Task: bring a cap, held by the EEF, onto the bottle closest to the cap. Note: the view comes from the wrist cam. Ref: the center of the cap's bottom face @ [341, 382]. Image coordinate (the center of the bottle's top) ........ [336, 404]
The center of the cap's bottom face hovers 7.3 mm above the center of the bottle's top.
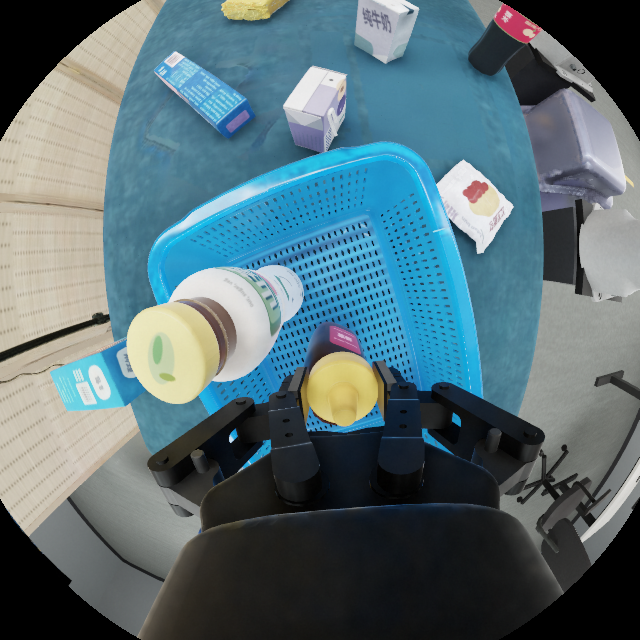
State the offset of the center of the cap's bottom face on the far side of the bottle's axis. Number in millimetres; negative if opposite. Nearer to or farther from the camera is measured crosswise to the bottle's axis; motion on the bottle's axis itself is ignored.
-20.3
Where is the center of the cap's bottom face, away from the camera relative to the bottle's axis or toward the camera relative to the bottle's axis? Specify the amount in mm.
Toward, 20.3 mm
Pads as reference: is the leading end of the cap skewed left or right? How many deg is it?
0°
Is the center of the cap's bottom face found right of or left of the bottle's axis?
Right
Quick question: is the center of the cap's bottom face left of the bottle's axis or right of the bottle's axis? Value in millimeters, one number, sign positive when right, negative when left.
+4.3
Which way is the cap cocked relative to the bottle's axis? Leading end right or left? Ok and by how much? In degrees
0°
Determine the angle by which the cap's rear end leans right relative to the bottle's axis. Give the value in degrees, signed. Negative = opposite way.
0
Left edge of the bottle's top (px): [310, 405]
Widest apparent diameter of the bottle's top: 52 px
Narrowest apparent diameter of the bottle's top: 43 px
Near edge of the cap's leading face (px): [340, 351]
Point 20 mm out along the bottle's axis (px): [336, 421]
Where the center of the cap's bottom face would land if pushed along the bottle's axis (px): [341, 377]
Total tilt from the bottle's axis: 1°
